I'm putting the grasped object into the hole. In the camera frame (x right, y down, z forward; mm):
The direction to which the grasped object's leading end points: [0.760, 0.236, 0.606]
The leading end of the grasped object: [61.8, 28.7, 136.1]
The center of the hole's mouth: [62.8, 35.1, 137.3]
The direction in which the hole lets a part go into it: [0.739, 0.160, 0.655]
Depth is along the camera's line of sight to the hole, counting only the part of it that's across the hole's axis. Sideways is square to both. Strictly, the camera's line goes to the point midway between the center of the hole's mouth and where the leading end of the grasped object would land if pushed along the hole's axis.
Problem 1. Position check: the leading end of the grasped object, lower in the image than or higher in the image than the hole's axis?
higher

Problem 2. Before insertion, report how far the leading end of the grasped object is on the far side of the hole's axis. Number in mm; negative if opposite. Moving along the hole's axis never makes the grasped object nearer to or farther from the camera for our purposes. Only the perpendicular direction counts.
-1.2

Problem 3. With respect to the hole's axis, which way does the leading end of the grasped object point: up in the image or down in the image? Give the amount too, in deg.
5° down

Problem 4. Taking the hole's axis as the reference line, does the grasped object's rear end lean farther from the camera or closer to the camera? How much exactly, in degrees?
2° farther
